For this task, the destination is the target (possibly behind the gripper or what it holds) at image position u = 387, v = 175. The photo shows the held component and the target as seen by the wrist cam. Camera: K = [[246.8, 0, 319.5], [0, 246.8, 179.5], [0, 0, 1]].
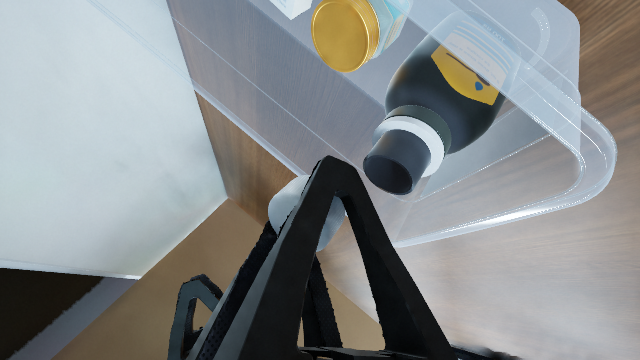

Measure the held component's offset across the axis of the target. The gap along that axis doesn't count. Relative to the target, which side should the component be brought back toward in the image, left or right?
Right

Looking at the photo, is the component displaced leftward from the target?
Yes

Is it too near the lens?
No

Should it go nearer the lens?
Yes

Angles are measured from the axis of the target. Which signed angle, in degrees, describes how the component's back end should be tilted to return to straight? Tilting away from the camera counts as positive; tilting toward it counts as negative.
+23°

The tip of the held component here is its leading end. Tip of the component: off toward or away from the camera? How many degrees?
Away, 23°

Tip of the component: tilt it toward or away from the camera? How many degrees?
Toward, 23°
